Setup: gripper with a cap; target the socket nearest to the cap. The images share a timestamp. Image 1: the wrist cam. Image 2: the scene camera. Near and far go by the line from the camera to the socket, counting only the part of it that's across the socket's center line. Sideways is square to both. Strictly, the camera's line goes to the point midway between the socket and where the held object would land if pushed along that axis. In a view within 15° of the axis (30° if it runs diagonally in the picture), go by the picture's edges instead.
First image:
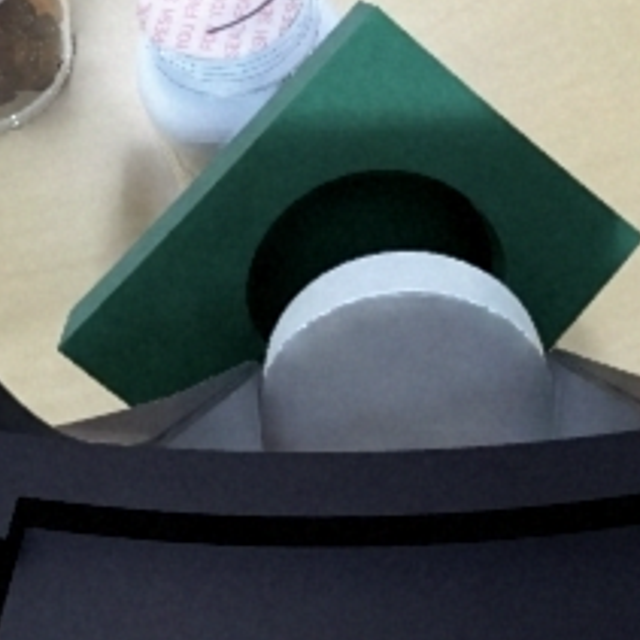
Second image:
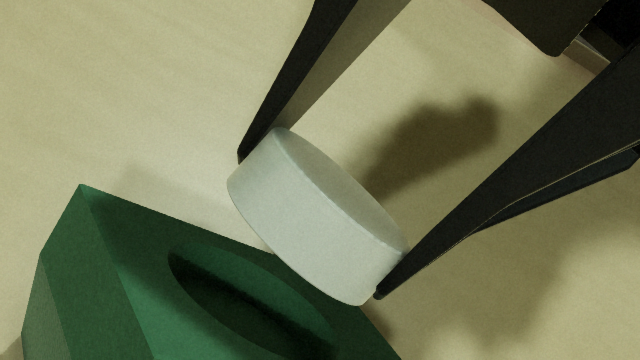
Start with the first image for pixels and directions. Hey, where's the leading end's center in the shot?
x=404, y=374

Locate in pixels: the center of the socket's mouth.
x=380, y=294

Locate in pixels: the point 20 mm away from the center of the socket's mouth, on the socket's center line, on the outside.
x=403, y=336

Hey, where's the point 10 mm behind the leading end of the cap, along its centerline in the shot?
x=406, y=401

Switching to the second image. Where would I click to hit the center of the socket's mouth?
x=255, y=299

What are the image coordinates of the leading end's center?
x=296, y=239

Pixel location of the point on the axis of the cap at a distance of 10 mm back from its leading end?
x=324, y=209

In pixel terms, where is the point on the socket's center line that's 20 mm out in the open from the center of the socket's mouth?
x=300, y=229

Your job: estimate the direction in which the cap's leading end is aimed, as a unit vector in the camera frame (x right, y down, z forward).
[-0.66, 0.73, 0.18]

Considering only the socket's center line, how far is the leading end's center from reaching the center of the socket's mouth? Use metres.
0.0152 m

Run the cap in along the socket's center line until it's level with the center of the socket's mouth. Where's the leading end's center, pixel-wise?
x=264, y=290

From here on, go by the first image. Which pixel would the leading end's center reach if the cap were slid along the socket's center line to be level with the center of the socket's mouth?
x=387, y=340

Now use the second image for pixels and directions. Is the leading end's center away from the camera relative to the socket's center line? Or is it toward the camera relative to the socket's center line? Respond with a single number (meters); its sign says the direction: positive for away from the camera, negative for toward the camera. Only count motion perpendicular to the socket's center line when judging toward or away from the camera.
0.0091

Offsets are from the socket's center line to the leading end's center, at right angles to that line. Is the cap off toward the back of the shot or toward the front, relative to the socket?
Toward the back

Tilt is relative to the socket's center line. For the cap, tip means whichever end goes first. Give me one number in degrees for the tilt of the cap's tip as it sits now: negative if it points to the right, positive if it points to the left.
+10°

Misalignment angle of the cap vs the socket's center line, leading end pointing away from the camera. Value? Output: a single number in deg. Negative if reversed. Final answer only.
0

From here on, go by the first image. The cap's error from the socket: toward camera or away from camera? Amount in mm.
Away from camera, 8.7 mm.
